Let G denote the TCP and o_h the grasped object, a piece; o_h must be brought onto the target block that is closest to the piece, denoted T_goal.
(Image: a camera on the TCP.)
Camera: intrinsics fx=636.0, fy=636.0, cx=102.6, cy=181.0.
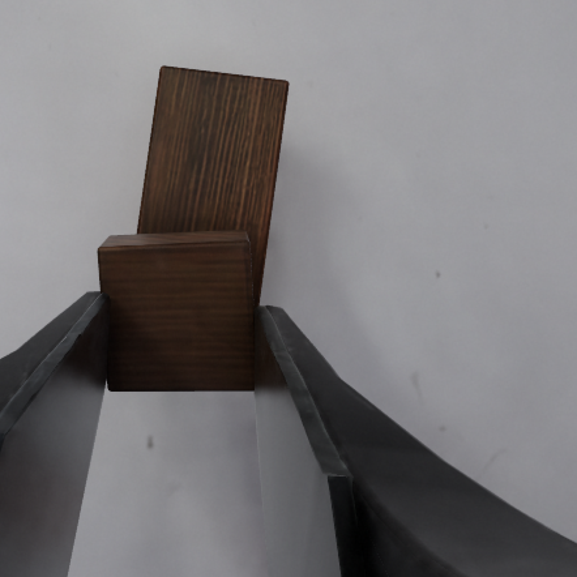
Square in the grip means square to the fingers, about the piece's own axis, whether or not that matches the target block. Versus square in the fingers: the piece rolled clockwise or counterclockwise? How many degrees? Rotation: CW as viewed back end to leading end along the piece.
counterclockwise, 5°

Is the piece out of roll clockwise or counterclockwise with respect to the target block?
counterclockwise

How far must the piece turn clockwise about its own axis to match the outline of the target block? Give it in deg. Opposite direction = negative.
12

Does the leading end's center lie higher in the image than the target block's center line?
no

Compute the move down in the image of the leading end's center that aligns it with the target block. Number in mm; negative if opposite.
-22

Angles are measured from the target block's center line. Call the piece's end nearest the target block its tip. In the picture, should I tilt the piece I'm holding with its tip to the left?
Yes

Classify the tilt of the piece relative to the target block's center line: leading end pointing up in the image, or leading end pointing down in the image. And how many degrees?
up, 8°
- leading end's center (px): x=180, y=299
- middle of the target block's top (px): x=206, y=200
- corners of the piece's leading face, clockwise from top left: x=107, y=234, x=246, y=228, x=253, y=364, x=117, y=366
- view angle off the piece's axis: 16°
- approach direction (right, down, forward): [0.10, 0.05, 0.99]
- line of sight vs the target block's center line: 3°
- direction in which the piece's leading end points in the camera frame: [0.16, -0.09, 0.98]
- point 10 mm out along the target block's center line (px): x=209, y=200

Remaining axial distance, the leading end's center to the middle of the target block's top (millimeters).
Unclear when looking along the axis: roughly 1 to 17 mm. A side view would settle it.
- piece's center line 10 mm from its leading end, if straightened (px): x=180, y=306
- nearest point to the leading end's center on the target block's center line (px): x=208, y=200
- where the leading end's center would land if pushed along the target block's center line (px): x=179, y=295
